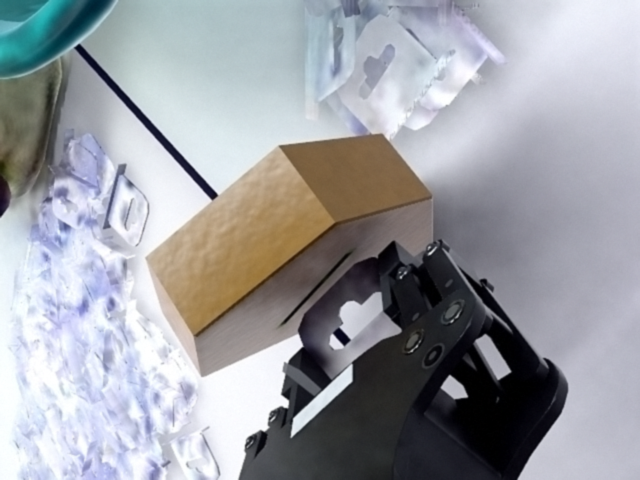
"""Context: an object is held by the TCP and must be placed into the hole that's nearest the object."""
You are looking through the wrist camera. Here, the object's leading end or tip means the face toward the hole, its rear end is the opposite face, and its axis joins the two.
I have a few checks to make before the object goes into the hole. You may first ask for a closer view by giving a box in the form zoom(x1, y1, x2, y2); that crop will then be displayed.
zoom(250, 170, 450, 370)
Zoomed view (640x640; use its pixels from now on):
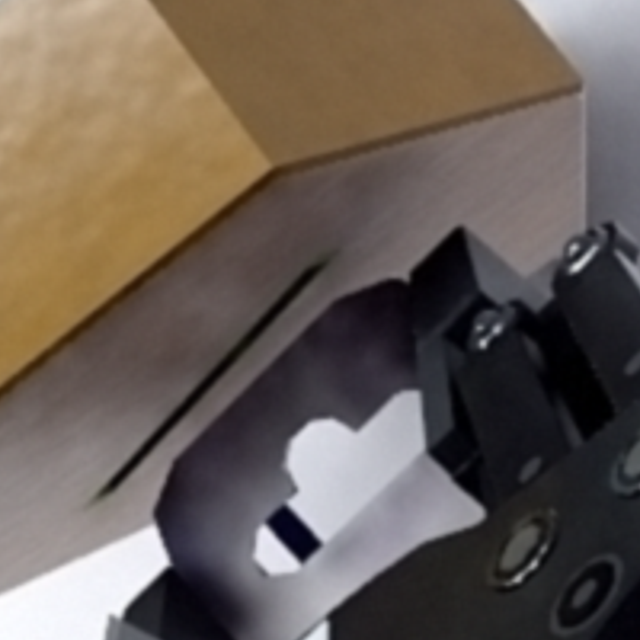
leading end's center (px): (255, 380)
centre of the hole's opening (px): (203, 387)
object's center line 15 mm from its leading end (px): (355, 494)
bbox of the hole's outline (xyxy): [90, 260, 330, 501]
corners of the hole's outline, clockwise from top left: (307, 268), (330, 260), (113, 491), (90, 501)
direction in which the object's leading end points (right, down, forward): [-0.65, -0.72, 0.23]
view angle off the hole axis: 77 degrees
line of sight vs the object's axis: 81 degrees
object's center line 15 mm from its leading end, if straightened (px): (342, 503)
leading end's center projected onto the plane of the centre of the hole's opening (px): (239, 357)
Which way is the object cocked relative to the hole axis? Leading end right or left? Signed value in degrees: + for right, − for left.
-6
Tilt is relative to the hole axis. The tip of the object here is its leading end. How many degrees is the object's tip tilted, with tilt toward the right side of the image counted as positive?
-6°
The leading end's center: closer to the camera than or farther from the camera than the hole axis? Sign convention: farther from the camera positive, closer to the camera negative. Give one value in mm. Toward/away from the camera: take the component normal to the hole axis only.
-2
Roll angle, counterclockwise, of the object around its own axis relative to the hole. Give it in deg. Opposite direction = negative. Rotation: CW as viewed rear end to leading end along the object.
-20
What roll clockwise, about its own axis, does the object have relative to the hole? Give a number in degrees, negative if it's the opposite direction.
+20
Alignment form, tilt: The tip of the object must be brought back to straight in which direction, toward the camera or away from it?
The tip must be brought back 3° away from the camera.
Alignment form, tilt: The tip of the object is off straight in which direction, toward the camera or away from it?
The tip is off straight by 3° toward the camera.
